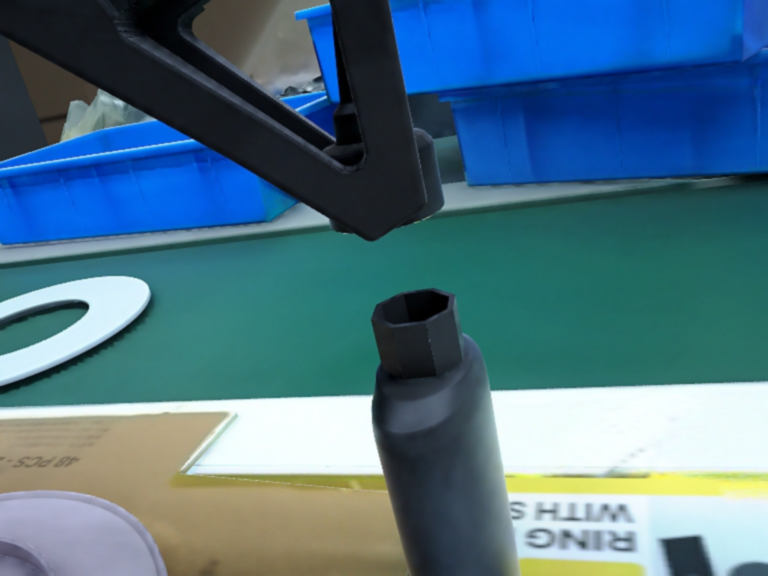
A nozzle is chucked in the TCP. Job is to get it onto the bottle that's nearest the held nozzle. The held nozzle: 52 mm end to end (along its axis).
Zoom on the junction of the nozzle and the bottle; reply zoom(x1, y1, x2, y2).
zoom(330, 200, 530, 400)
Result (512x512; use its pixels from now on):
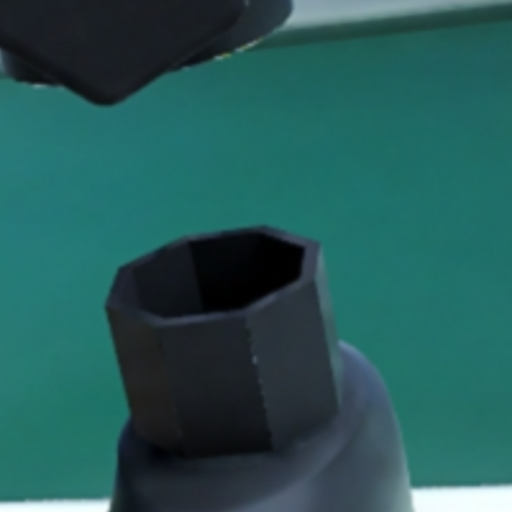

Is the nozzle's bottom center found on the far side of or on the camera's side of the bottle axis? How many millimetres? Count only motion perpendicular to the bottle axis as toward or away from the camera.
Camera's side, 1 mm

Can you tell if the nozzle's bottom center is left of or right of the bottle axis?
Left

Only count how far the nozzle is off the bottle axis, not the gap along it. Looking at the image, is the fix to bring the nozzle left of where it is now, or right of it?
The fix is to bring it right.

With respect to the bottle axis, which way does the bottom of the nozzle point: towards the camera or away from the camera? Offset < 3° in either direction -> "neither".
neither

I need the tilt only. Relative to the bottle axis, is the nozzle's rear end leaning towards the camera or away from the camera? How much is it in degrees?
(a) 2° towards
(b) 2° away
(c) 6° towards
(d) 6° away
b

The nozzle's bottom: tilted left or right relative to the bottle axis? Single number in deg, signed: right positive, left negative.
0

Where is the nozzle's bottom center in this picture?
[147, 38]

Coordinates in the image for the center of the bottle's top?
[213, 273]

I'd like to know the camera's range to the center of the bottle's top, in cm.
16.5 cm

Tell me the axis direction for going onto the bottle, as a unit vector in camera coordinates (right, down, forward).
[0.20, 0.91, 0.37]

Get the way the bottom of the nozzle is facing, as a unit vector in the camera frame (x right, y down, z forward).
[0.21, 0.92, 0.34]

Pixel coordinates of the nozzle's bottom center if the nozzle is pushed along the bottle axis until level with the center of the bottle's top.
[198, 279]

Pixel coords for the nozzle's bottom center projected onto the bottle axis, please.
[162, 33]
